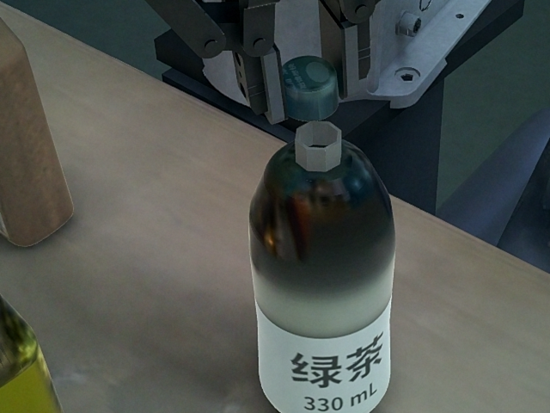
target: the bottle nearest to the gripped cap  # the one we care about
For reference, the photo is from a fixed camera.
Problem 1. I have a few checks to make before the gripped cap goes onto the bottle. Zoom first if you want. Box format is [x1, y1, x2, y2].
[240, 60, 360, 180]
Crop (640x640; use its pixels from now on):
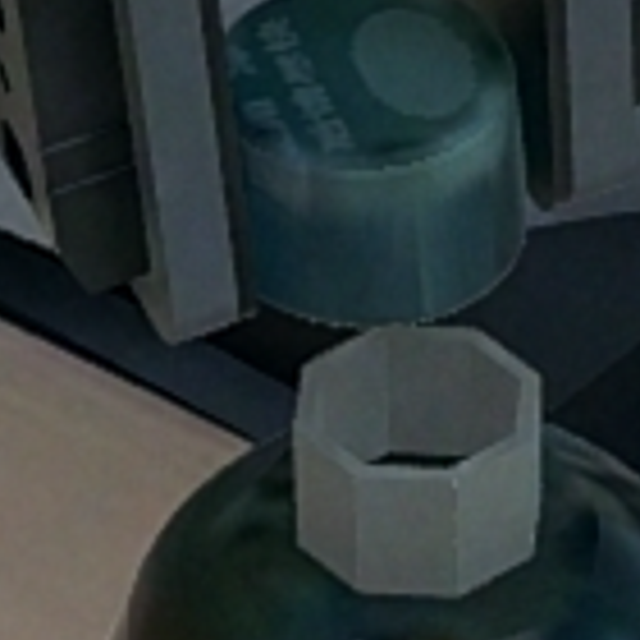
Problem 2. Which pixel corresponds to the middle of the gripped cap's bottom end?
(374, 230)
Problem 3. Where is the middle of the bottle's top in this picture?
(416, 401)
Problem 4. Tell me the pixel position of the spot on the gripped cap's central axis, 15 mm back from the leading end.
(360, 72)
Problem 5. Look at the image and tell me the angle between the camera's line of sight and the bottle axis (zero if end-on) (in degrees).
51 deg
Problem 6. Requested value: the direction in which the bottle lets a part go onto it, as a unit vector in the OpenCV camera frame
[0.05, 0.73, 0.68]
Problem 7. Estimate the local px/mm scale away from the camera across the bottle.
8.3
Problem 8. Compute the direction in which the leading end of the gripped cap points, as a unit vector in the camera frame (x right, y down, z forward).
[0.09, 0.70, 0.70]
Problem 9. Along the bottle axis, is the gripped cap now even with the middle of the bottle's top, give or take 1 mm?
No
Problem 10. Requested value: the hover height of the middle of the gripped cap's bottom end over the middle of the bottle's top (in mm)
17.7 mm
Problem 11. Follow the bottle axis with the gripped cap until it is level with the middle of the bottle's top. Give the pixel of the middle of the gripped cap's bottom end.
(380, 412)
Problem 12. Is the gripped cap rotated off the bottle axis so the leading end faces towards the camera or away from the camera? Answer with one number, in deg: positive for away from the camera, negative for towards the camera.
2
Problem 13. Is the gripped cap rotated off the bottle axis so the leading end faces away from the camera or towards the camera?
Away
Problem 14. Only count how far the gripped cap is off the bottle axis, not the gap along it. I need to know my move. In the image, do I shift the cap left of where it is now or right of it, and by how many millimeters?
Right of it, 2.9 mm
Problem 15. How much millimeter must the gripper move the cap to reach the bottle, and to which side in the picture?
2.9 mm to the right
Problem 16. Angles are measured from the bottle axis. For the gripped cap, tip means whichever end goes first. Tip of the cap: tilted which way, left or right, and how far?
3° to the right
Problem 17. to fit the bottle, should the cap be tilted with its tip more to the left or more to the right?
left
